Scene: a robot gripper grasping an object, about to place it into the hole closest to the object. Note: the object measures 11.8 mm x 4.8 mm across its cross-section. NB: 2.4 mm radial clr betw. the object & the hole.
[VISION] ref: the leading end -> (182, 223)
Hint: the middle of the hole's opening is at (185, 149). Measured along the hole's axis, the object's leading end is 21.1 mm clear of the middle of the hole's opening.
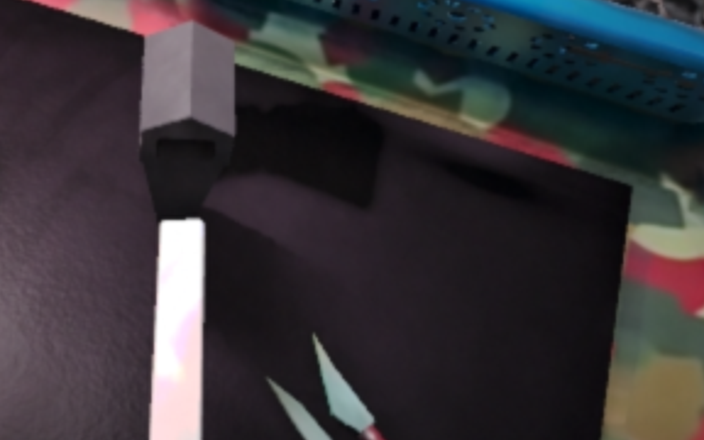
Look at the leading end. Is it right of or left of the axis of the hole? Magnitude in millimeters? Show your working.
Leading end at (182, 223), hole at (185, 149)
Gap along the axis ≈ 21.1 mm
Pushed straight in, it lands at (184, 159)
Its miss has a component of 1.3 px left
Scale that way ≈ 3.59 px/mm
Offset = 1.3 / 3.59 = 0.4 mm
Answer: left, 0.4 mm
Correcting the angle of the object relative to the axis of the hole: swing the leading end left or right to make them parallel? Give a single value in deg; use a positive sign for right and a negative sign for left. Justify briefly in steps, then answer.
Leading end at (182, 223)
50 mm back along its center line: (177, 385)
If it were straight, that would be at (178, 399)
The difference has a component of 1.3 px left
At about 4.11 px/mm, that's 1.3 / 4.11 = 0.3 mm
Its back end leans asin(0.3 / 50) = 0° that way
Answer: 0
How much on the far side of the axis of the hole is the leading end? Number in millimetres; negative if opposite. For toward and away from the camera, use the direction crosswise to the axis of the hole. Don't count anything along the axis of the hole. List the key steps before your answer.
Leading end at (182, 223), hole at (185, 149)
Gap along the axis ≈ 21.1 mm
Pushed straight in, it lands at (184, 159)
Its miss has a component of 9.9 px away from the camera
Scale that way ≈ 2.05 px/mm
Offset = 9.9 / 2.05 = 4.8 mm
Answer: 4.8
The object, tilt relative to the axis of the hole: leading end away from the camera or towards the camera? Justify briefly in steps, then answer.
Leading end at (182, 223)
50 mm back along its center line: (177, 385)
If it were straight, that would be at (178, 399)
The difference has a component of 10.8 px towards the camera
At about 1.37 px/mm, that's 10.8 / 1.37 = 7.9 mm
Its back end leans asin(7.9 / 50) = 9° that way, so its leading end points away from the camera
Answer: away
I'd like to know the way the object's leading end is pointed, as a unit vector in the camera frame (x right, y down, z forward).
[0.06, -0.82, 0.57]
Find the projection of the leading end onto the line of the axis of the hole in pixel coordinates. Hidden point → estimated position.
(183, 214)
